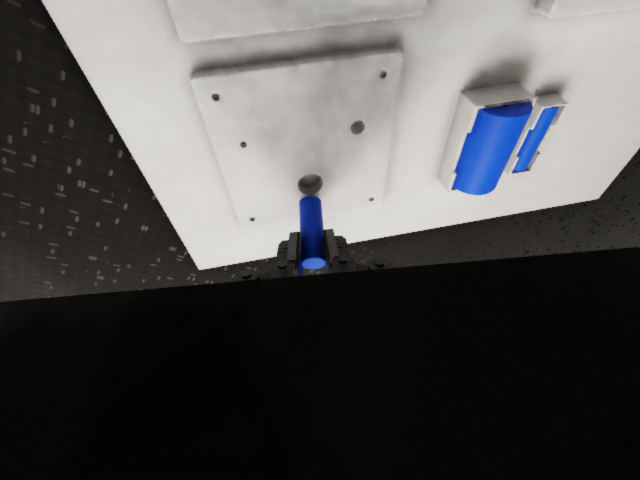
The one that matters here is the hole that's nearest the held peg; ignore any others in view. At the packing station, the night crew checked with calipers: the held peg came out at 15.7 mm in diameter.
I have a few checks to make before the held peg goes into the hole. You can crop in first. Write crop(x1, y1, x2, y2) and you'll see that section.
crop(220, 160, 380, 320)
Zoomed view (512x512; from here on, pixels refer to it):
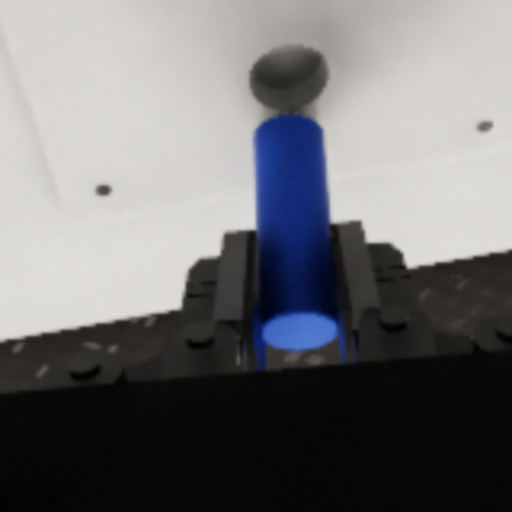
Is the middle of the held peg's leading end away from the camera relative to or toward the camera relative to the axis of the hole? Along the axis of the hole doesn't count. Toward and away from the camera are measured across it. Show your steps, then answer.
Leading end at (288, 136), hole at (289, 78)
Gap along the axis ≈ 5.7 mm
Pushed straight in, it lands at (284, 119)
Its miss has a component of 38.2 px away from the camera
Scale that way ≈ 3.5 px/mm
Offset = 38.2 / 3.5 = 10.9 mm
Answer: away
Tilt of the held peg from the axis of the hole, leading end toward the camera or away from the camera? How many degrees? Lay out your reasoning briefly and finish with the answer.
If it were straight, the held peg would be seen about 43° from end-on
It's seen about 51° from end-on
Its back end leans 51 - 43 = 8° away from the camera, so its leading end points toward the camera
Answer: toward, 8°
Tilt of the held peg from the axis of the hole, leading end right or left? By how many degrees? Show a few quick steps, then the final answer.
Leading end at (288, 136)
30 mm back along its center line: (295, 250)
If it were straight, that would be at (313, 234)
The difference has a component of 21.7 px left
At about 4.93 px/mm, that's 21.7 / 4.93 = 4.4 mm
Its back end leans asin(4.4 / 30) = 8° that way, so its leading end points right
Answer: right, 8°
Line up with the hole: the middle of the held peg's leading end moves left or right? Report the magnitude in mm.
right, 3.3 mm
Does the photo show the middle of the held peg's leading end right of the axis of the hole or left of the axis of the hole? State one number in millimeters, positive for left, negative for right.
3.3
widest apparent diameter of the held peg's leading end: 71 px
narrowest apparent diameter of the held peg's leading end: 45 px
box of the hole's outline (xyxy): [249, 46, 328, 109]
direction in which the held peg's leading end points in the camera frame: [-0.06, -0.84, 0.54]
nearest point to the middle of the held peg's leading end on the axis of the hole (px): (293, 95)
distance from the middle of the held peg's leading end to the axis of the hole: 11.4 mm
